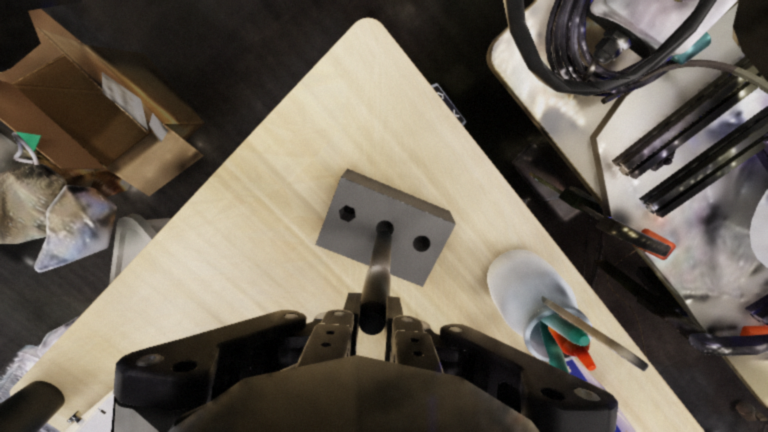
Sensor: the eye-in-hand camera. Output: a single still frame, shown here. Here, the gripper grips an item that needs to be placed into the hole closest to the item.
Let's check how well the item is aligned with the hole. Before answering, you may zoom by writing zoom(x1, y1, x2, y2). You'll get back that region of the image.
zoom(340, 190, 440, 290)
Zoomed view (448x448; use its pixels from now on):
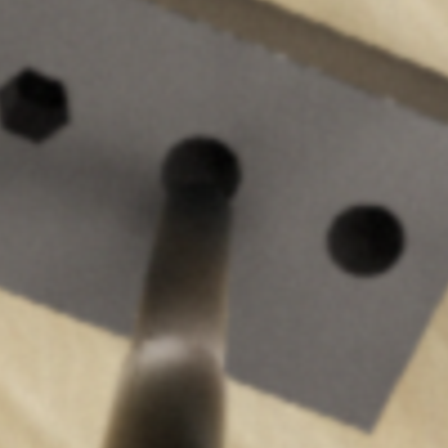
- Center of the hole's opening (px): (200, 174)
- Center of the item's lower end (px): (196, 216)
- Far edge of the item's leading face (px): (191, 250)
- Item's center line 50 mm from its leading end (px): (182, 310)
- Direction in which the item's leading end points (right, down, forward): [0.04, -0.25, 0.97]
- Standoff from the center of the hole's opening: 5.1 mm
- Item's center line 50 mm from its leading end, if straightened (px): (182, 330)
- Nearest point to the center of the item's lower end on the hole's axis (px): (199, 183)
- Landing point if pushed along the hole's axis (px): (197, 206)

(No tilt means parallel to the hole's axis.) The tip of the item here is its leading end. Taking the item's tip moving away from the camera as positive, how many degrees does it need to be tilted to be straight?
-4°

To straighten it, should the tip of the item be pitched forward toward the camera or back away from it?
The tip should be pitched forward toward the camera.

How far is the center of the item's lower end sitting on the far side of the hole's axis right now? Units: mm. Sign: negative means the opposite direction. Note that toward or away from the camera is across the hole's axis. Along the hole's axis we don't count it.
7.1

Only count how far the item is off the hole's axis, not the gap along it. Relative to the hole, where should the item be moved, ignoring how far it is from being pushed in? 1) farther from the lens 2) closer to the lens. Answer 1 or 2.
2
